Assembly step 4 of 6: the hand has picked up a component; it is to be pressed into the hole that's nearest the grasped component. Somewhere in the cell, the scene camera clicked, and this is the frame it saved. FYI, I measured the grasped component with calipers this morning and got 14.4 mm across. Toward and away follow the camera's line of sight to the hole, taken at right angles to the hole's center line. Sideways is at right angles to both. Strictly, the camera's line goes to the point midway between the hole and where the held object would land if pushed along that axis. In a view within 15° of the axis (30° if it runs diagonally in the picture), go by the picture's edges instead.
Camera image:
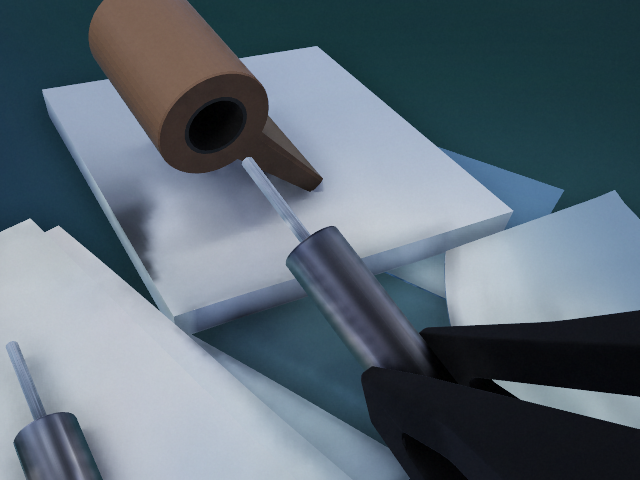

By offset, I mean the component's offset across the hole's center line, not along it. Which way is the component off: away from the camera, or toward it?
toward
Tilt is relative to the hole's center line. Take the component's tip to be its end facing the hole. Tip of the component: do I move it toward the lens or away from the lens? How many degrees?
Away from the lens, 14°
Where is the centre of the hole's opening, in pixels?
(216, 126)
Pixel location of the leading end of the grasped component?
(246, 160)
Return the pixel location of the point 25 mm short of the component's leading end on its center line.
(306, 240)
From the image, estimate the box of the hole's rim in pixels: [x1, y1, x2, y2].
[188, 100, 243, 150]
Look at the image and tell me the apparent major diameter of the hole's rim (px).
61 px
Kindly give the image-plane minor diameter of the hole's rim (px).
42 px
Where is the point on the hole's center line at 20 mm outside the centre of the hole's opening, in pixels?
(253, 173)
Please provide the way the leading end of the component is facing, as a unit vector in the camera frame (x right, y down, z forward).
[-0.59, -0.77, 0.26]
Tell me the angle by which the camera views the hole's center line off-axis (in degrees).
47°
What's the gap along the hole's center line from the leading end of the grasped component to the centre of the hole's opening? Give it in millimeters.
21 mm
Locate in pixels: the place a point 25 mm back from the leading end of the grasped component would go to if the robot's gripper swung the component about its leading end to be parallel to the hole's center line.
(301, 230)
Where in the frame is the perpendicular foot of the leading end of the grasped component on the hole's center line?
(256, 177)
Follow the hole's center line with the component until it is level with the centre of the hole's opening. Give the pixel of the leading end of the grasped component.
(204, 108)
